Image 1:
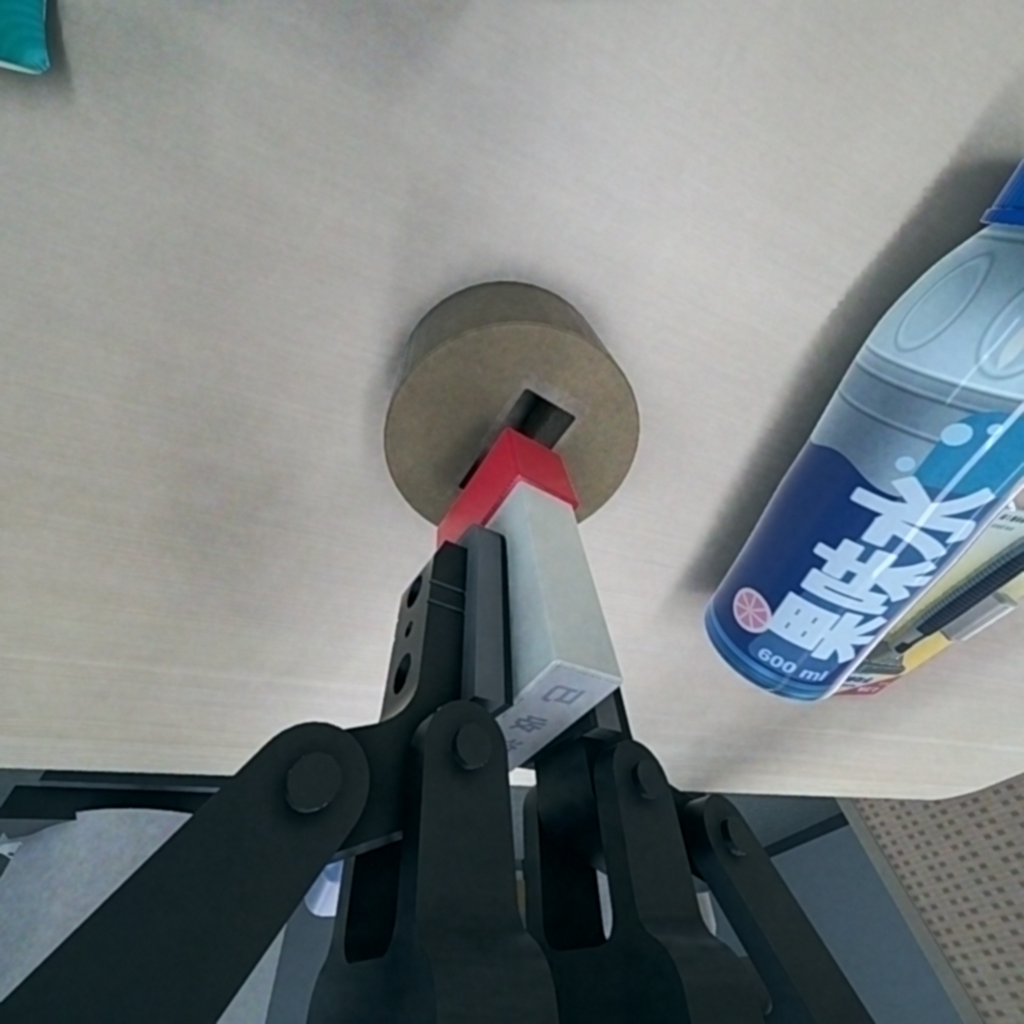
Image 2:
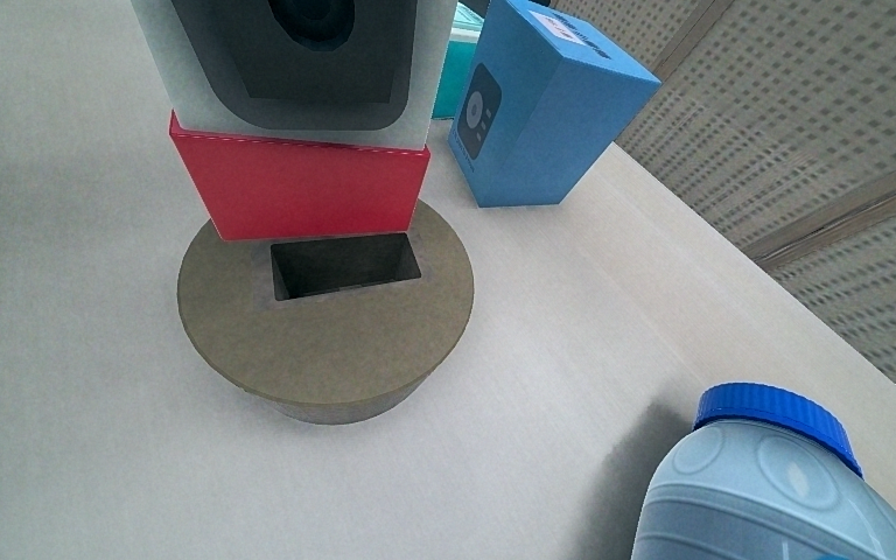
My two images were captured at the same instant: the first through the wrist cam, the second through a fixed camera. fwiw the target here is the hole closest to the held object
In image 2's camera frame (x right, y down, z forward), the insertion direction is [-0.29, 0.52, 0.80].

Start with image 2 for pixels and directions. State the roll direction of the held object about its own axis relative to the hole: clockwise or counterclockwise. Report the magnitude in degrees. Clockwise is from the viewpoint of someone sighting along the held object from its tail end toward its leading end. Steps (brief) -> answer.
Across its leading end, its midline runs from [221, 209] to [399, 207]
Matched to the hole, that would run from [221, 209] to [399, 207]
So it's rolled about 0°
Answer: 0°
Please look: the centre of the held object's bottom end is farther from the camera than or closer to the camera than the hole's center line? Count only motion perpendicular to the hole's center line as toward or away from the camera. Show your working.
Image 2: leading end at [322, 208], hole at [350, 261]
Image 1: leading end at [496, 494], hole at [514, 453]
Let g be the gap along the axis, d the offset away from image 2's camera, and s the offset to the right in image 2
s ≈ -6.0 mm
In image 2 it looks 12.6 mm out along the axis: 0.57 g + 0.82 d + 0.05 s = 12.6
In image 1 it looks 10.1 mm out along the axis: 0.55 g - 0.64 d - 0.55 s = 10.1
Solving: g = 17.0 mm, d = 3.9 mm
Answer: farther
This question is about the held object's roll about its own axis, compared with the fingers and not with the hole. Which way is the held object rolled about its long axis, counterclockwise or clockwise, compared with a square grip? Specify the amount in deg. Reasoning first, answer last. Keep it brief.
Across its leading end, its midline runs from [221, 209] to [399, 207]
Square in the fingers, that would run from [221, 209] to [399, 207]
So it's rolled about 0°
Answer: 0°
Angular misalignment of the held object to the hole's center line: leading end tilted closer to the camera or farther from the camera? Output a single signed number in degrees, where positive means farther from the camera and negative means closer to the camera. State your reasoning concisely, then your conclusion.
If it were straight, the held object would be seen about 45° from end-on
It's seen about 46° from end-on
Its tail end leans 46 - 45 = 1° farther from the camera, so its leading end points closer to the camera
Answer: -1
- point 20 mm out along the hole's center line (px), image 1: [521, 494]
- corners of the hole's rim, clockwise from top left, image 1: [526, 387], [576, 417], [505, 508], [457, 487]
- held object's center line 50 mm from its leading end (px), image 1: [518, 648]
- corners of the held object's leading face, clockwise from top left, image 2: [221, 180], [391, 184], [409, 231], [221, 242]
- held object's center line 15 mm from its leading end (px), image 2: [319, 151]
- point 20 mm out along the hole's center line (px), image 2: [350, 212]
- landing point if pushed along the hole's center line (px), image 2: [327, 251]
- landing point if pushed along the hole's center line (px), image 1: [492, 460]
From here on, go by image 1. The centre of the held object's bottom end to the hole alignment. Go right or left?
right
